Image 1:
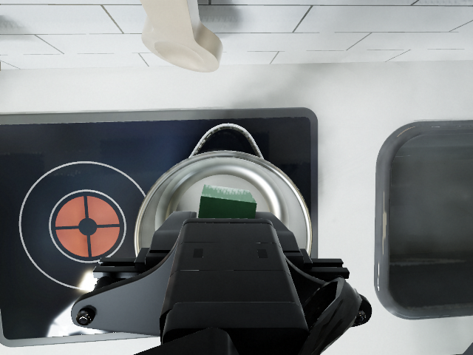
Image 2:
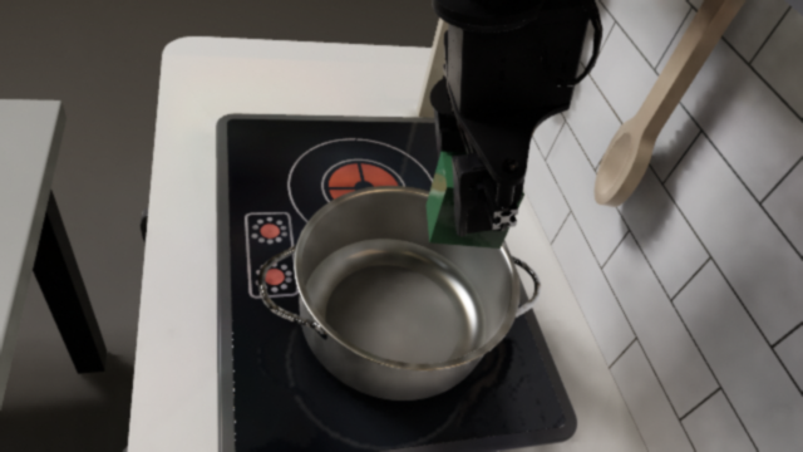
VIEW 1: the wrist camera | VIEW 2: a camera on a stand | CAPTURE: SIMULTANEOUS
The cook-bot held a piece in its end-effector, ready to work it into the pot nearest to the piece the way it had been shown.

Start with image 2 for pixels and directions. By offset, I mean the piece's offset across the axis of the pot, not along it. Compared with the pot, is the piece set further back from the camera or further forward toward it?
Further back

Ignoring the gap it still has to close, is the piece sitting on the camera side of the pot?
No

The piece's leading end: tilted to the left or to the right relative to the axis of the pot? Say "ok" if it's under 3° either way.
ok

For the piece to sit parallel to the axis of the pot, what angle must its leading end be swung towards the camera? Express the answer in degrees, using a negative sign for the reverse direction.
0

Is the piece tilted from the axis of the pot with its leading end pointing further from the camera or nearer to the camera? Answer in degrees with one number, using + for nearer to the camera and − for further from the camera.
0

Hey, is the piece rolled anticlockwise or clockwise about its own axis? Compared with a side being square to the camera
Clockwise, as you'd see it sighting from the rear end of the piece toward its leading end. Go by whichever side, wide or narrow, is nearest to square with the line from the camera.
anticlockwise
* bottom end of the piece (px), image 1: (222, 217)
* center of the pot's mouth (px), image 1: (225, 240)
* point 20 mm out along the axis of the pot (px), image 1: (226, 250)
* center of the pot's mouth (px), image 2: (409, 266)
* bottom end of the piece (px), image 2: (462, 226)
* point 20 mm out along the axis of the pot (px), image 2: (417, 242)
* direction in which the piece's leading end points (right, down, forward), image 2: [-0.17, 0.67, 0.72]
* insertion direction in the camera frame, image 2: [-0.18, 0.66, 0.73]
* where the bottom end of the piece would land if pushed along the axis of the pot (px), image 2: (448, 261)
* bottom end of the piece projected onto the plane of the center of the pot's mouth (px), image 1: (221, 207)

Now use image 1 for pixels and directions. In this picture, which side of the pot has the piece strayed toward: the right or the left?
It has strayed toward the left.

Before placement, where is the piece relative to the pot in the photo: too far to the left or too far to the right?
It's too far to the left.

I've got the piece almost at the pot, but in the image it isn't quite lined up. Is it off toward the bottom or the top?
top

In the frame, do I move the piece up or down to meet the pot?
down
